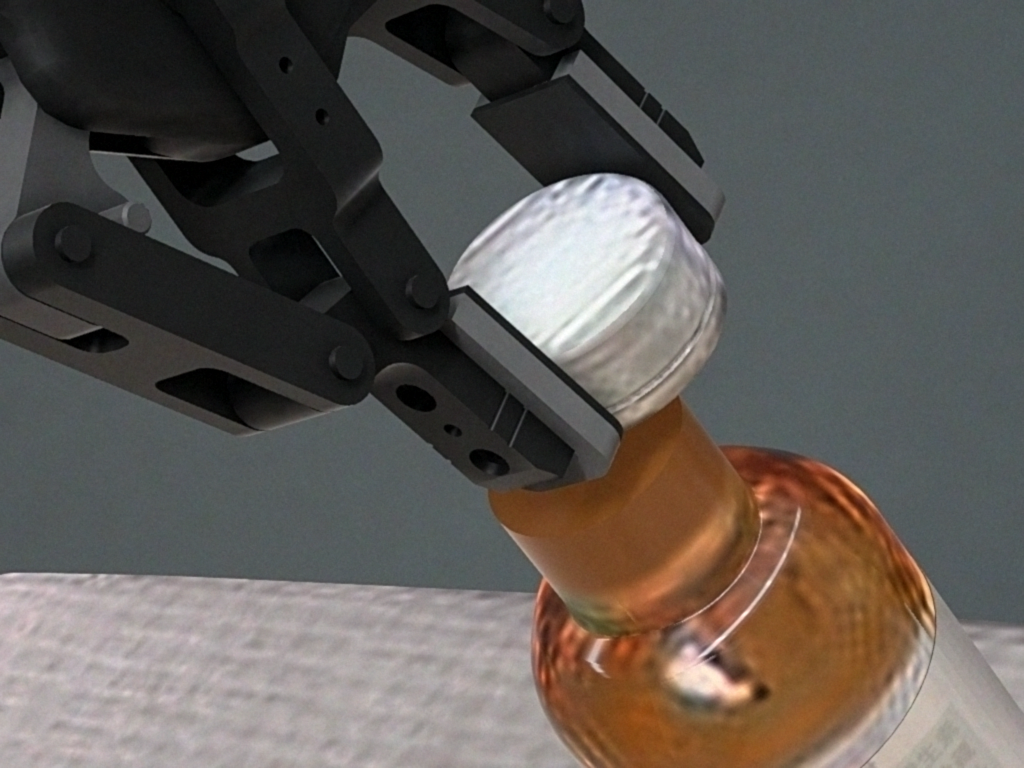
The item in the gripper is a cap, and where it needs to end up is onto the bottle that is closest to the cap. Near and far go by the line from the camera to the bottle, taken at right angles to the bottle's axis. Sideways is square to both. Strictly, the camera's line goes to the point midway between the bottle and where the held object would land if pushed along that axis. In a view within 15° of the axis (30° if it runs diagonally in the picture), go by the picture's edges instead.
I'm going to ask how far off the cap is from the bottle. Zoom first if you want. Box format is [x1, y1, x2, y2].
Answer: [430, 130, 900, 600]
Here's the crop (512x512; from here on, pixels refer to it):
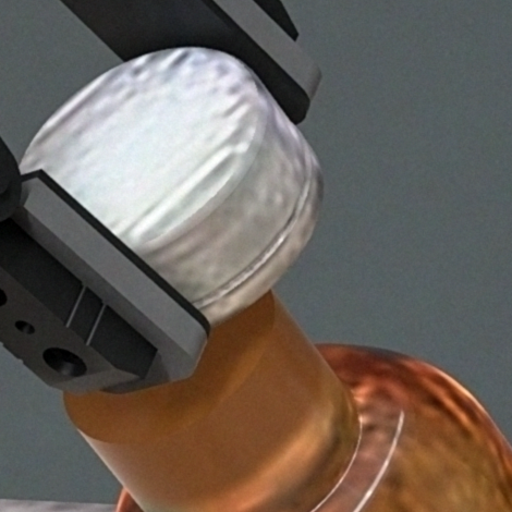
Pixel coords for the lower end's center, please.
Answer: [194, 233]
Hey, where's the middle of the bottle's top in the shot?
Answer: [168, 349]
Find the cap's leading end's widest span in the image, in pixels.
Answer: 288 px
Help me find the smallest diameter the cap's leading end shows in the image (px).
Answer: 178 px
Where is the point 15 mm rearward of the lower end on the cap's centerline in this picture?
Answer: [146, 164]
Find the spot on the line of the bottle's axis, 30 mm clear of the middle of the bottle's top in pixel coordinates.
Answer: [65, 211]
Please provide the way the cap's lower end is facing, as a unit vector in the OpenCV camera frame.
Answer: [0.46, 0.63, 0.62]
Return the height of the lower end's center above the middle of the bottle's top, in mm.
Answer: 9 mm
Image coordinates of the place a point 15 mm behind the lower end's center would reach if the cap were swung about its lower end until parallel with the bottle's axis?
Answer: [144, 163]
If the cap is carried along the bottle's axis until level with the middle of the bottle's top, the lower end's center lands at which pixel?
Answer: [223, 273]
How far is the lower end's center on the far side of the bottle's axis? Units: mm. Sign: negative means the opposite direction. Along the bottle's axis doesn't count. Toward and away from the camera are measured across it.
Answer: 7
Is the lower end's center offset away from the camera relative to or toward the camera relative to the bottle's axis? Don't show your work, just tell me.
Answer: away
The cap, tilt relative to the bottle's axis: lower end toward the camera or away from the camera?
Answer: away
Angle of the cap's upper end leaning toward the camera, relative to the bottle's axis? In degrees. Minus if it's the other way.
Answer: 1.5
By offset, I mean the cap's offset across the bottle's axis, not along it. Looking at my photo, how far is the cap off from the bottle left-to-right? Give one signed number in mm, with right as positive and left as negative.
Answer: +13 mm
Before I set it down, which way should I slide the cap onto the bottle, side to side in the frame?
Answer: Left
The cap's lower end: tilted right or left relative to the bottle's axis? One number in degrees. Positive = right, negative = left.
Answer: -0.4
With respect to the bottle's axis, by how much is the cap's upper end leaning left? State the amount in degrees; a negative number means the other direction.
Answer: -0.4
